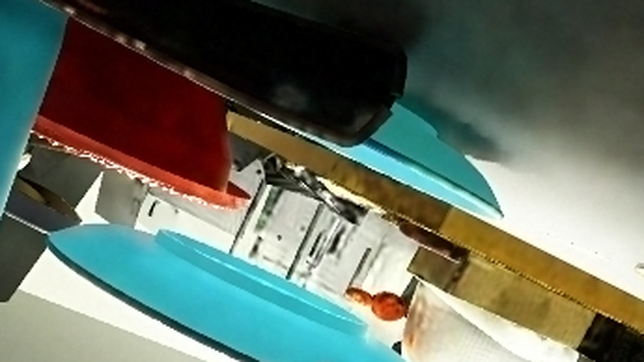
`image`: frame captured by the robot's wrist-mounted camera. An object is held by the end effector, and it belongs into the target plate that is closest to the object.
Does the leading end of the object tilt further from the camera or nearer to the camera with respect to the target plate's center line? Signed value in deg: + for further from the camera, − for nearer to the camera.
5

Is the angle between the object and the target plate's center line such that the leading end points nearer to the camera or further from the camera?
further

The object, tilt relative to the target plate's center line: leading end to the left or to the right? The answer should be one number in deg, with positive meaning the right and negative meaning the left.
-1
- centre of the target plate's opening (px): (315, 132)
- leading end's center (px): (264, 275)
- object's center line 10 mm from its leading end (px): (247, 314)
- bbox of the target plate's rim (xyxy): [142, 46, 489, 215]
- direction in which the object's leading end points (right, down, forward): [0.42, -0.91, 0.03]
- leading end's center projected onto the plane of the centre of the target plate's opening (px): (332, 138)
